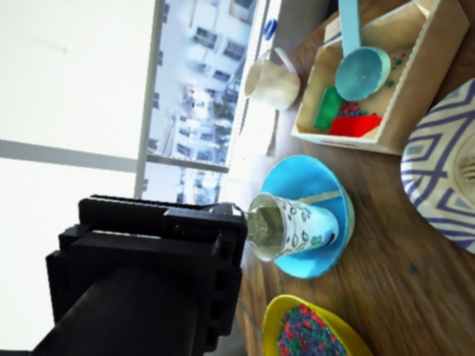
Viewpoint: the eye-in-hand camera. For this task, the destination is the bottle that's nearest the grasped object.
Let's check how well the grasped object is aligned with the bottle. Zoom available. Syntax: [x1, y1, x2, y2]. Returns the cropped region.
[190, 180, 290, 280]
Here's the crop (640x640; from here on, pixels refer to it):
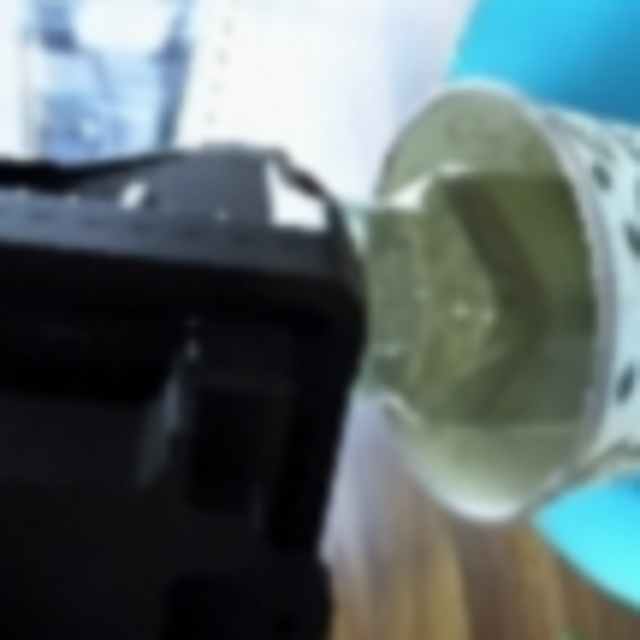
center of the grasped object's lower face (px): [292, 288]
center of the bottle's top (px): [332, 296]
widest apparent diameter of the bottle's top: 204 px
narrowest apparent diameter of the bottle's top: 91 px
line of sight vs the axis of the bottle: 62°
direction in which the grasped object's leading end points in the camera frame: [0.83, 0.01, 0.56]
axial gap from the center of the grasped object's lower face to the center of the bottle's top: 15.9 mm
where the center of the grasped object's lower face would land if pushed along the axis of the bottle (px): [369, 289]
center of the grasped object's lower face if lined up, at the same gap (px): [258, 295]
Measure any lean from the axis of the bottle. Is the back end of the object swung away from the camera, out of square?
No
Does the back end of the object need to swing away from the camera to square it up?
Yes
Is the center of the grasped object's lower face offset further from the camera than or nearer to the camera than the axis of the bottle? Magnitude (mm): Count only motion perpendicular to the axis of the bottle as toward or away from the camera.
Can't tell exactly from this view: somewhere between 21.0 mm nearer and 10.0 mm nearer. I'd look again from closer, or from another side.
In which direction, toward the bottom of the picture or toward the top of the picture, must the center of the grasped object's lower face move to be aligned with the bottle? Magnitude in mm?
down, 1.4 mm
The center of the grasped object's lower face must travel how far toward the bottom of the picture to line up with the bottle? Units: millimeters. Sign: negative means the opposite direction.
1.4
